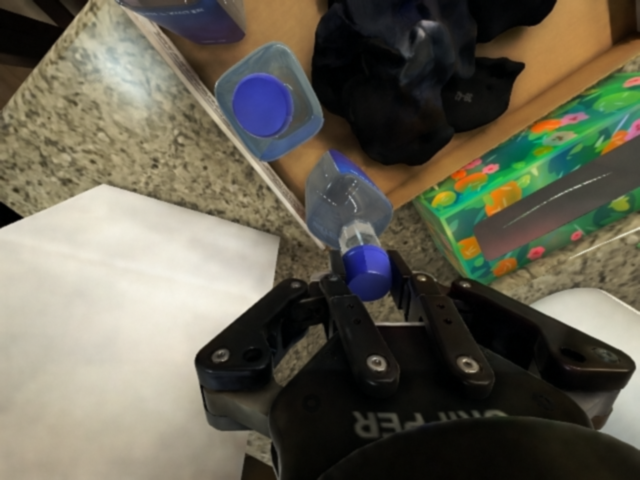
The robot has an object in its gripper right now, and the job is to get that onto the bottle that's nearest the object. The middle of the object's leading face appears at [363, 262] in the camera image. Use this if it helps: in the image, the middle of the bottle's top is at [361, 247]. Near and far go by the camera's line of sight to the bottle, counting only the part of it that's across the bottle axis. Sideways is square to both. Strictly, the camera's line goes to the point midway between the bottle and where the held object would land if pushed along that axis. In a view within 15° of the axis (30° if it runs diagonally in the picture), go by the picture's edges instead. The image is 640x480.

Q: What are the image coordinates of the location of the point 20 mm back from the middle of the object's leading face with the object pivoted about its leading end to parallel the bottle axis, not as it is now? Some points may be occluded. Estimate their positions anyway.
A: [370, 281]

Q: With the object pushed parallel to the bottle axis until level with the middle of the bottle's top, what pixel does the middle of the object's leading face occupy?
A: [361, 257]

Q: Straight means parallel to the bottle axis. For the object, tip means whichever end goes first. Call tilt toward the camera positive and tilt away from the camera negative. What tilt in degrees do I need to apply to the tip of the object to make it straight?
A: -8°

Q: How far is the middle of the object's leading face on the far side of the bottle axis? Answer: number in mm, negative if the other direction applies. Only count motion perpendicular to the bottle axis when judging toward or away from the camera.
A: 7

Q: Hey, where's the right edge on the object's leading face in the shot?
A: [387, 256]

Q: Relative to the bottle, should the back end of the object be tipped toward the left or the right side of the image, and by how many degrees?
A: Toward the right side, 5 degrees

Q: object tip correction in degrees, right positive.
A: -5

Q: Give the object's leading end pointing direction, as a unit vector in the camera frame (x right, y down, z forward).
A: [-0.01, -0.62, 0.79]
